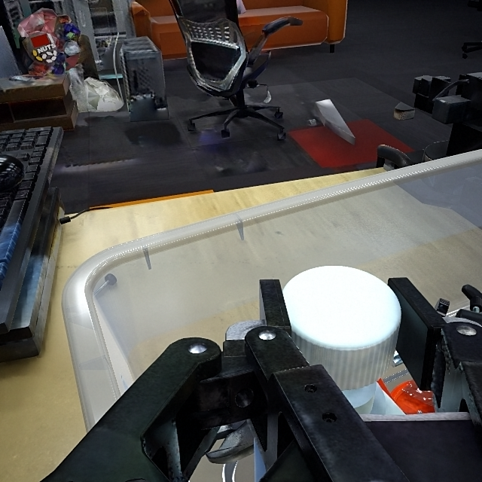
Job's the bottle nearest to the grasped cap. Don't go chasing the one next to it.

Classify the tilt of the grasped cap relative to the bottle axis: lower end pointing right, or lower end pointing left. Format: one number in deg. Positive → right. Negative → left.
1

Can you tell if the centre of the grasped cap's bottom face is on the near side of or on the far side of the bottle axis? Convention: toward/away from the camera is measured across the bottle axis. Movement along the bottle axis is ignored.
near side

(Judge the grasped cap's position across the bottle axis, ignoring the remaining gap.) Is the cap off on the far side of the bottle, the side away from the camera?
No

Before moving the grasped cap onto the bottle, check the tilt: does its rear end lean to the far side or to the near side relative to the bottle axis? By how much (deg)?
near side, 3°

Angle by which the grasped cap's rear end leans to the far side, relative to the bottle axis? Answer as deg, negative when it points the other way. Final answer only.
-3

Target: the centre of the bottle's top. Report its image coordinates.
[339, 378]

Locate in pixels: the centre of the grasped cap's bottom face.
[335, 343]

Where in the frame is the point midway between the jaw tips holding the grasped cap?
[330, 302]

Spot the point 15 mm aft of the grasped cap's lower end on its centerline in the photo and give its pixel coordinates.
[338, 313]

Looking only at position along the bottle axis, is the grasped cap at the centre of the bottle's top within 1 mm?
no

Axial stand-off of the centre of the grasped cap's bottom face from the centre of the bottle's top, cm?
2.28 cm

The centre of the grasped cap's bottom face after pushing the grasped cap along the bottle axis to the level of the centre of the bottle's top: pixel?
[330, 385]

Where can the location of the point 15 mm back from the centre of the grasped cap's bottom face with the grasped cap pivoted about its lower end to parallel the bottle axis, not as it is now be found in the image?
[338, 311]
